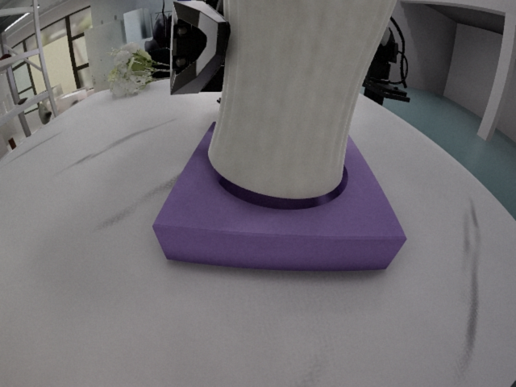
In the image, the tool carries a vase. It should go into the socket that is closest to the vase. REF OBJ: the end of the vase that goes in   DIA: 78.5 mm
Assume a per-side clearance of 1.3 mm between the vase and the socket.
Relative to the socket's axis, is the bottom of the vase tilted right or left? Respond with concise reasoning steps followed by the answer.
Bottom at [276, 157]
50 mm back along its center line: [293, 71]
If it were straight, that would be at [282, 70]
The difference has a component of 11.4 px right
At about 2.03 px/mm, that's 11.4 / 2.03 = 5.6 mm
Its back end leans asin(5.6 / 50) = 6° that way, so its bottom points left
=> Left
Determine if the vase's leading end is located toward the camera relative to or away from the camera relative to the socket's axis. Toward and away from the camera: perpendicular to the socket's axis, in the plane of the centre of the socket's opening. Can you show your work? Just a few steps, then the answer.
Bottom at [276, 157], socket at [281, 163]
Gap along the axis ≈ 4.9 mm
Pushed straight in, it lands at [276, 164]
Its miss has a component of 1.8 px toward the camera
Scale that way ≈ 0.87 px/mm
Offset = 1.8 / 0.87 = 2.1 mm
=> Toward
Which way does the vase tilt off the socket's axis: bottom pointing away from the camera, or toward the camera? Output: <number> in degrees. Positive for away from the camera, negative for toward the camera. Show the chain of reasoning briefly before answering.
If it were straight, the vase would be seen about 60° from end-on
It's seen about 64° from end-on
Its back end leans 64 - 60 = 4° away from the camera, so its bottom points toward the camera
=> -4
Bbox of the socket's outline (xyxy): [213, 135, 348, 209]
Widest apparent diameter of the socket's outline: 135 px
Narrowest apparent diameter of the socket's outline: 73 px
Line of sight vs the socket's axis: 59°
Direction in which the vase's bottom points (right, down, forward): [-0.14, 0.80, 0.59]
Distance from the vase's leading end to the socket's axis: 3.9 mm
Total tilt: 7°
